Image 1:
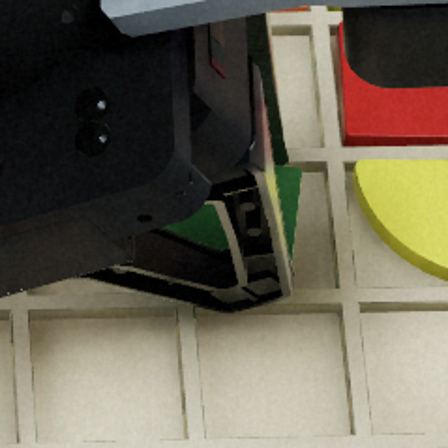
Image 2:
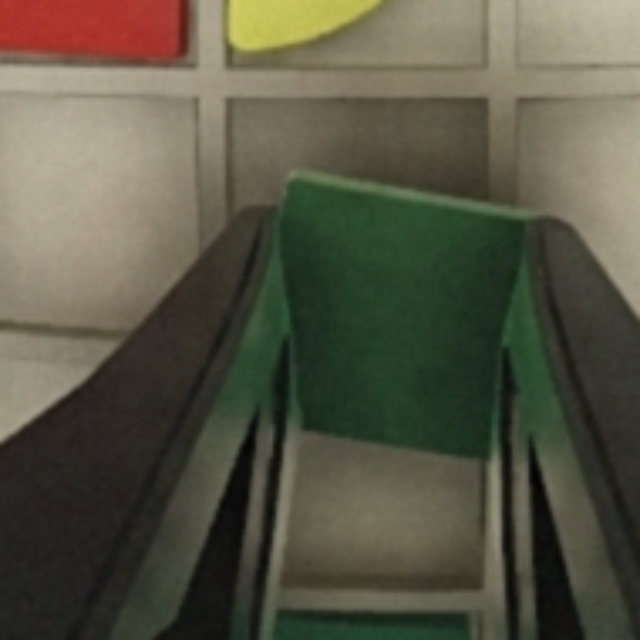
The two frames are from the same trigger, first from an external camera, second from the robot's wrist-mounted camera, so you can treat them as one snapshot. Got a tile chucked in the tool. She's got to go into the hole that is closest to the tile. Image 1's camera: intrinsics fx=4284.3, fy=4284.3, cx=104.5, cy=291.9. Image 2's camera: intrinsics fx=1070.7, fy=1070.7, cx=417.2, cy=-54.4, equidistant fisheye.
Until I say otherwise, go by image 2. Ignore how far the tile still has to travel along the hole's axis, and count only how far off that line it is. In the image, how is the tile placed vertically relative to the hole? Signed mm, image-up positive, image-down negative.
-7.4 mm
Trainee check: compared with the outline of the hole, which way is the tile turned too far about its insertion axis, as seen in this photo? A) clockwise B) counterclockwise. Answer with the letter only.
A
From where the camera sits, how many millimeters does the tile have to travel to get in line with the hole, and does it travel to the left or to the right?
4.3 mm, to the left
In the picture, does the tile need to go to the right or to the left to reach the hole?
It needs to go to the left.
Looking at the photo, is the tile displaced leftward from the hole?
No
